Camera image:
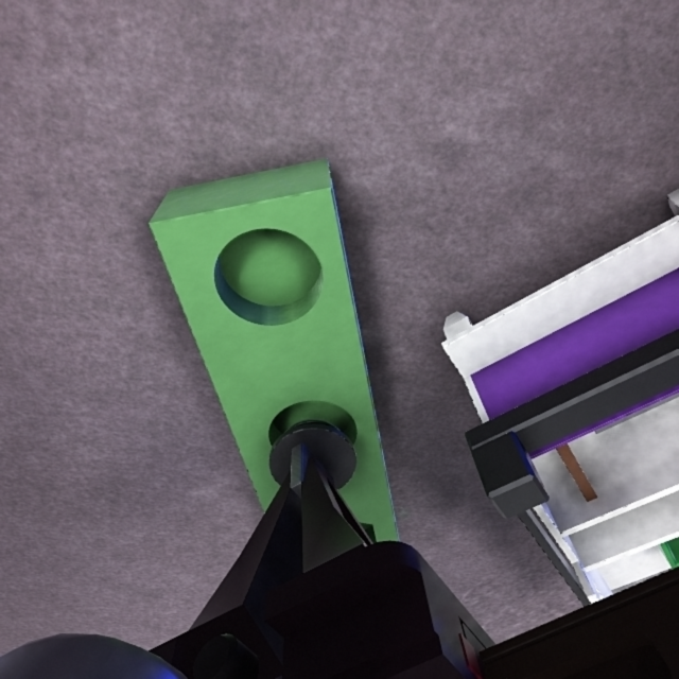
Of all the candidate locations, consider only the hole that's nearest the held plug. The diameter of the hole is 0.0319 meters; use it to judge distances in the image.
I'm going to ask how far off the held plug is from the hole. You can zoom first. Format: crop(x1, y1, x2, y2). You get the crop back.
crop(200, 340, 380, 520)
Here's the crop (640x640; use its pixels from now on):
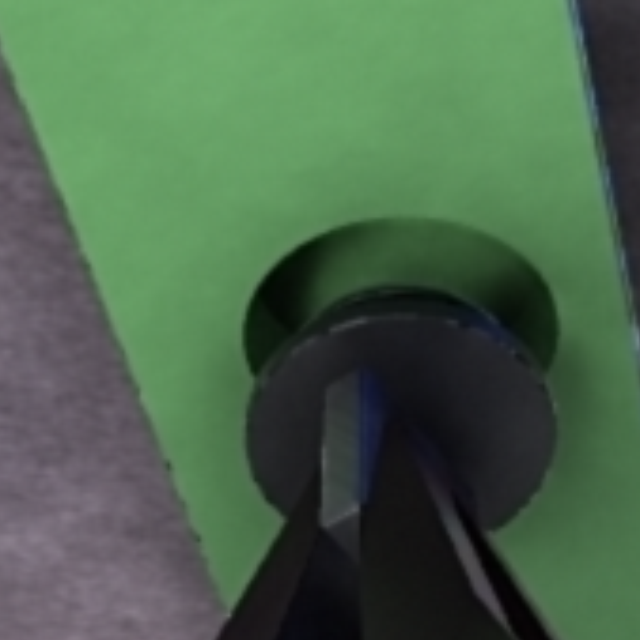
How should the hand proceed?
Swing the held plug's back end 6° away from the viewer, pivoting on its leading end. Move the held plug 2.6 mm toward the viewer. Then push it straight in.
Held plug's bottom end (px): (400,364)
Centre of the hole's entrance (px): (401,337)
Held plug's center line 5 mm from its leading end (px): (400,395)
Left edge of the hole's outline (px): (243,343)
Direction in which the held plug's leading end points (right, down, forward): [-0.05, -0.46, 0.89]
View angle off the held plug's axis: 38°
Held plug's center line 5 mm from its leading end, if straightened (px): (401,399)
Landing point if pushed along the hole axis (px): (400,355)
